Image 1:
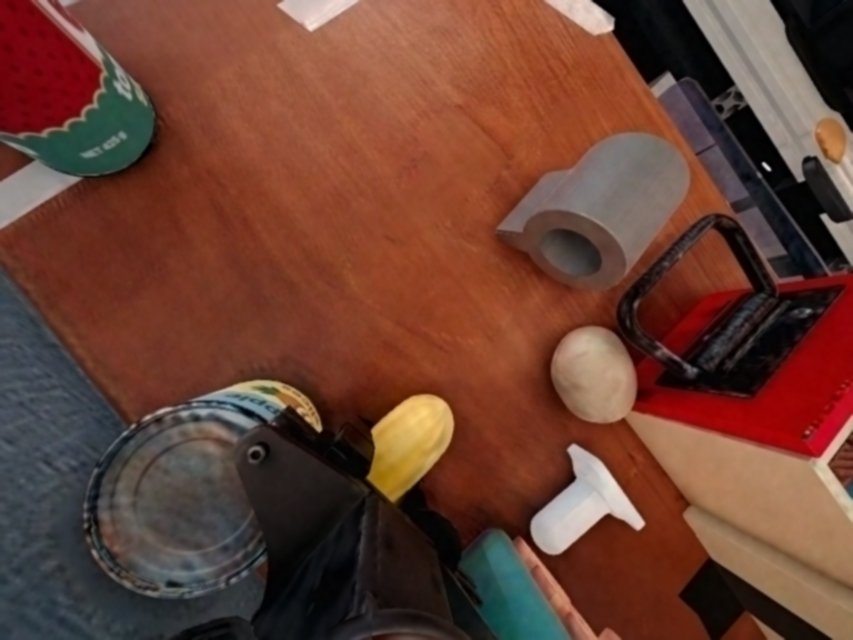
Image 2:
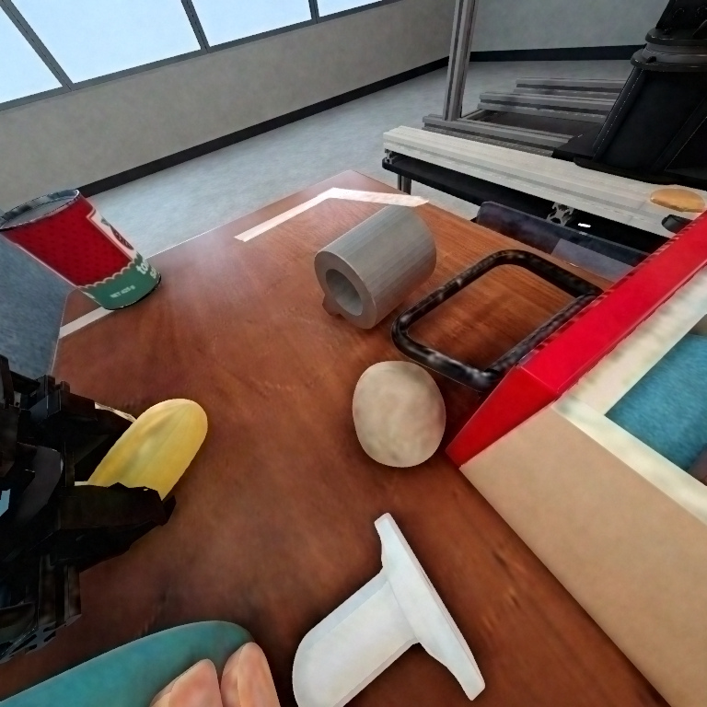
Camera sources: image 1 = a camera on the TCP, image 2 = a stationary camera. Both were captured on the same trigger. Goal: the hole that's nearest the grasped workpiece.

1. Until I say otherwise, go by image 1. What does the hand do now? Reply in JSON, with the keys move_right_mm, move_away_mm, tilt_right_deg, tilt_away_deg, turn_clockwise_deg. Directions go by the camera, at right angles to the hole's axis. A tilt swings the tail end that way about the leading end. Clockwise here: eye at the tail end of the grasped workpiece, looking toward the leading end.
{"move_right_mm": -0.1, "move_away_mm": 2.9, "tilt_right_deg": 7, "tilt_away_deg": -21, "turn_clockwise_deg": 0}
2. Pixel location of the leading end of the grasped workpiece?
[445, 404]
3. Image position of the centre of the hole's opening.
[568, 253]
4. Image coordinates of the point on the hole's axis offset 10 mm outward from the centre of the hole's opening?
[557, 267]
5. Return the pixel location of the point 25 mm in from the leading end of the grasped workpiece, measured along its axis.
[408, 439]
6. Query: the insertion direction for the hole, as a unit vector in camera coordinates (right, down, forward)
[0.66, -0.74, 0.16]
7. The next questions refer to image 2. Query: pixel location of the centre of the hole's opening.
[343, 293]
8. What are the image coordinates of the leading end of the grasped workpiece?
[191, 404]
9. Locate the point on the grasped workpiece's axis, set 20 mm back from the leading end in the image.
[166, 437]
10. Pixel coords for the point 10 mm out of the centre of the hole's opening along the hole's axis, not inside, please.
[331, 303]
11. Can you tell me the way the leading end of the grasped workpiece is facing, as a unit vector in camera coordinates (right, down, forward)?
[0.60, -0.80, -0.02]
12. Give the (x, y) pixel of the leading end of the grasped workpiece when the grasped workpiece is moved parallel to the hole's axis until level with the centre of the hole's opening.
[341, 289]
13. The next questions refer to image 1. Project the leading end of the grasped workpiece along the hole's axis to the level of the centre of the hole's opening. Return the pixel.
[571, 251]
